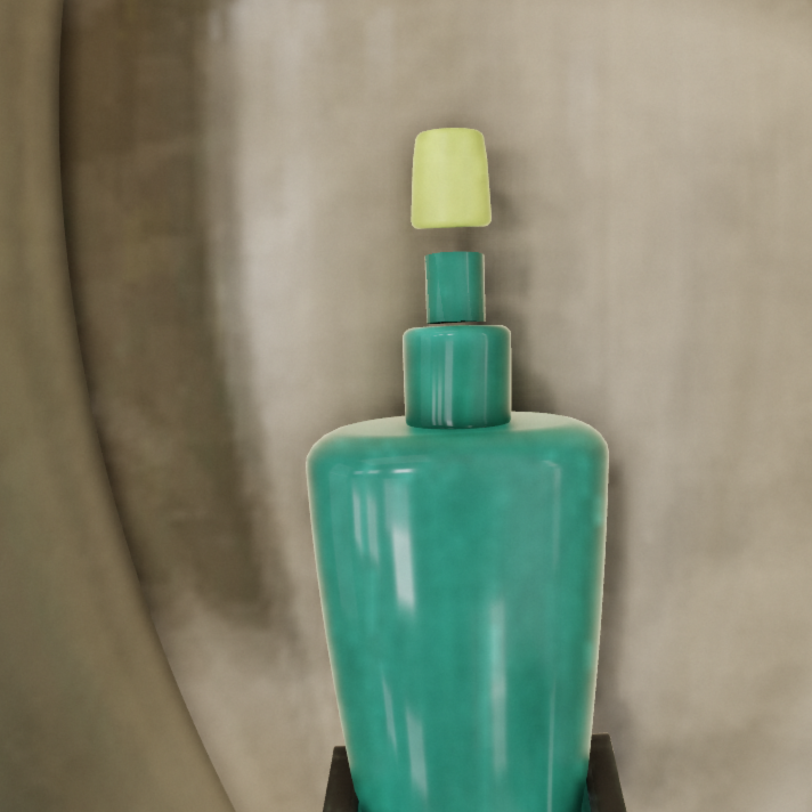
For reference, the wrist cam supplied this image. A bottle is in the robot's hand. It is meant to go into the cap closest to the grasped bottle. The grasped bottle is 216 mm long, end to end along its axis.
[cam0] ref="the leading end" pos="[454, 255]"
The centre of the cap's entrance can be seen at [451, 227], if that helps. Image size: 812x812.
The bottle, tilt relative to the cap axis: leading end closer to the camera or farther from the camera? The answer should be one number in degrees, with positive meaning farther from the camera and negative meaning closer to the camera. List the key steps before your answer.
Leading end at [454, 255]
50 mm back along its center line: [464, 572]
If it were straight, that would be at [464, 548]
The difference has a component of 28.8 px closer to the camera
At about 3.13 px/mm, that's 28.8 / 3.13 = 9.2 mm
Its back end leans asin(9.2 / 50) = 11° that way, so its leading end points farther from the camera
Final answer: 11
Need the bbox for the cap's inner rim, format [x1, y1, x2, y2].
[418, 226, 484, 228]
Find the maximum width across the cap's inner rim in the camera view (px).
65 px
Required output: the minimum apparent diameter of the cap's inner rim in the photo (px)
1 px
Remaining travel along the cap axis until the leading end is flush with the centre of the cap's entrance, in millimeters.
4.3 mm
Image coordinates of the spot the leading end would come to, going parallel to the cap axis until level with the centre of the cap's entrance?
[453, 227]
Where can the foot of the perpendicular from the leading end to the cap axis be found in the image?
[452, 254]
